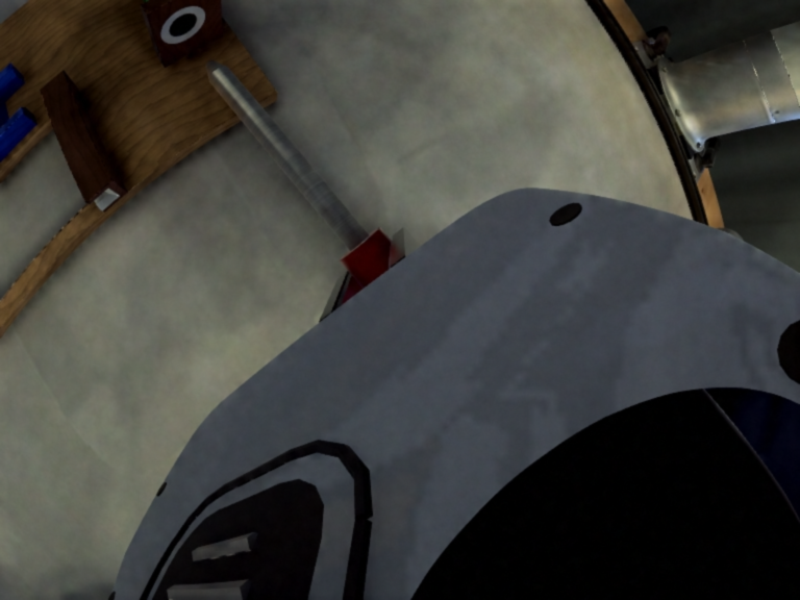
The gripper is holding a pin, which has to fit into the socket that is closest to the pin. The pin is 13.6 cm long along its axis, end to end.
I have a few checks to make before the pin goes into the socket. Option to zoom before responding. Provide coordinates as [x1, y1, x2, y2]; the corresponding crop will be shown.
[130, 0, 280, 150]
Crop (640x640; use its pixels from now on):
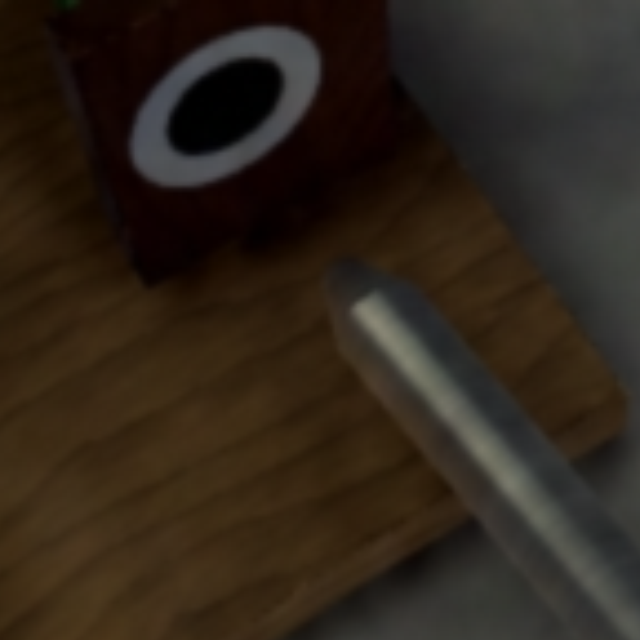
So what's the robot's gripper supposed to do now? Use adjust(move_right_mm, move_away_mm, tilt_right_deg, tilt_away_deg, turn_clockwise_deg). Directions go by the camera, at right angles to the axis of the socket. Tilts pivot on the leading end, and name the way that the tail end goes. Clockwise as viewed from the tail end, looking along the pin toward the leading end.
adjust(-0.2, 0.7, -4, 1, 0)
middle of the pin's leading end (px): (337, 270)
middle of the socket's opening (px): (225, 107)
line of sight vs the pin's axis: 55°
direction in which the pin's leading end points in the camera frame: [-0.62, -0.74, -0.26]
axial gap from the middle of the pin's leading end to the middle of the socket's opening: 28.0 mm
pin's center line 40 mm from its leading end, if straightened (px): (543, 571)
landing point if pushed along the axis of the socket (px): (224, 103)
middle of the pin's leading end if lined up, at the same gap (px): (337, 274)
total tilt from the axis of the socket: 4°
